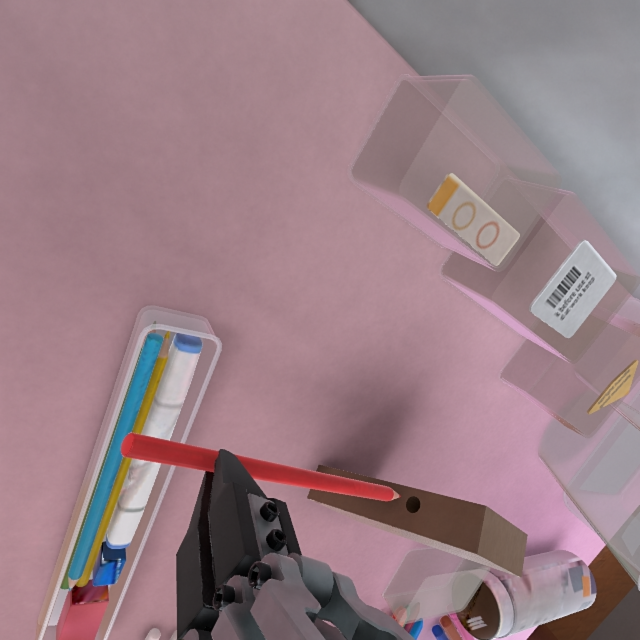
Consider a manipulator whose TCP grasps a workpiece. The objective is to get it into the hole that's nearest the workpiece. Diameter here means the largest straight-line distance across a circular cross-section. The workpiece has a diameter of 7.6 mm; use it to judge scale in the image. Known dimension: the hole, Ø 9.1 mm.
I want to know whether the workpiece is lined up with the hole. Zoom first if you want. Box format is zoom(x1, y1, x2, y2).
zoom(360, 450, 460, 550)
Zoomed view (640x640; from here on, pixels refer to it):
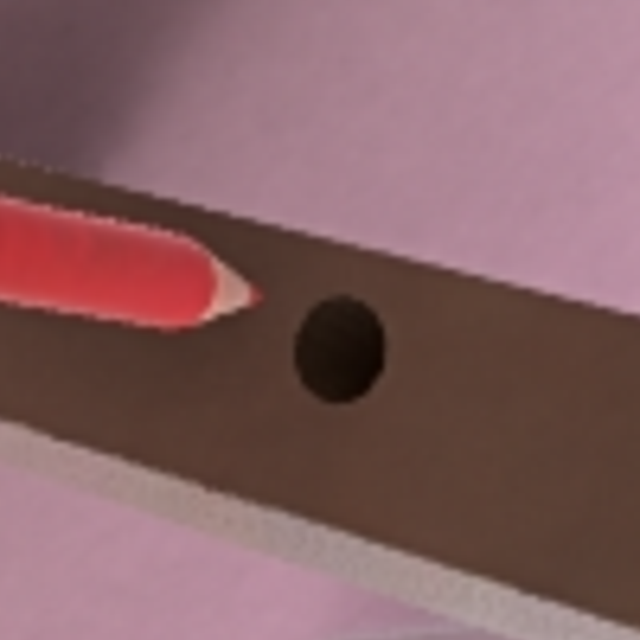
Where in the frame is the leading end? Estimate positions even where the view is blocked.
[257, 297]
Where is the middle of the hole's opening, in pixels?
[340, 349]
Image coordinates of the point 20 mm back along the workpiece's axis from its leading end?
[135, 273]
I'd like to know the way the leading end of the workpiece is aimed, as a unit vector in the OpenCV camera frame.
[0.63, 0.36, 0.69]
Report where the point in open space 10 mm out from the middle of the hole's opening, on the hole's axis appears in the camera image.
[282, 316]
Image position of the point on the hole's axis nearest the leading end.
[302, 328]
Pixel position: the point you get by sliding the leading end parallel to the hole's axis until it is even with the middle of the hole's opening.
[295, 318]
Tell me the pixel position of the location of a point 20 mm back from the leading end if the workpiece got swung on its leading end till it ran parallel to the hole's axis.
[135, 227]
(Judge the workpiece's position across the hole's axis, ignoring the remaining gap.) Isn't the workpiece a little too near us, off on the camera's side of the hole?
No
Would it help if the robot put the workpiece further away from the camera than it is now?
No
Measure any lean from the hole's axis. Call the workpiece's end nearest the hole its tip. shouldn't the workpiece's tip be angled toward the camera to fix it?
yes
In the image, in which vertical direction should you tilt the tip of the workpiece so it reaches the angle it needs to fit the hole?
Down
